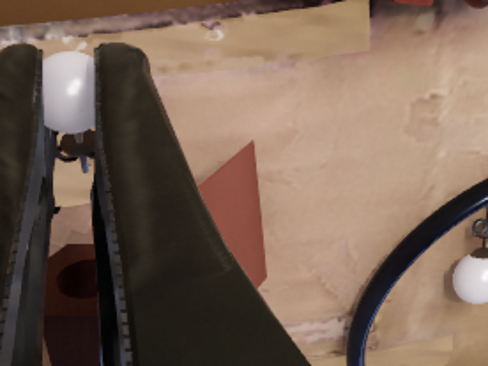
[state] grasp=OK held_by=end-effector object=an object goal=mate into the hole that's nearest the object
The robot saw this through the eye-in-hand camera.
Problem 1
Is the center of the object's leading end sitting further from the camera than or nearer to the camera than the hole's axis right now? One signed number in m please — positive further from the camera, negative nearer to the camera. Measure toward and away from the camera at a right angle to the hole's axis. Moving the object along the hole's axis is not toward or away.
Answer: 0.0016

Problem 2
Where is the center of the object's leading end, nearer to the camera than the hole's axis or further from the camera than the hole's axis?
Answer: Further

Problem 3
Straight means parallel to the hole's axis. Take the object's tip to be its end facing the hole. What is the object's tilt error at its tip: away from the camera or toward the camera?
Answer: The tip is off by 15° away from the camera.

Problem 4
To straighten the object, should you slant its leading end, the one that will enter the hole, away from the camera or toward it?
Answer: toward

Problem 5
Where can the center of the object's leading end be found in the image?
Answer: [86, 172]

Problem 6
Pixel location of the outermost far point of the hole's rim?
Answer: [84, 260]

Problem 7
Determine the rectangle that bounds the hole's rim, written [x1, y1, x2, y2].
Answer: [55, 259, 119, 298]

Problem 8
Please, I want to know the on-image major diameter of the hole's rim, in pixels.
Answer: 65

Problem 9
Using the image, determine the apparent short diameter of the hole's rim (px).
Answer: 38

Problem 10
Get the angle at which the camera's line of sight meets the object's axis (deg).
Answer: 44

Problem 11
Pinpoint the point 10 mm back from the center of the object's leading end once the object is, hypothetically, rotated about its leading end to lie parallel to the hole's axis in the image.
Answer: [72, 102]

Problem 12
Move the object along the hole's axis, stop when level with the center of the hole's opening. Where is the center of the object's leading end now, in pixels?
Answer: [104, 267]
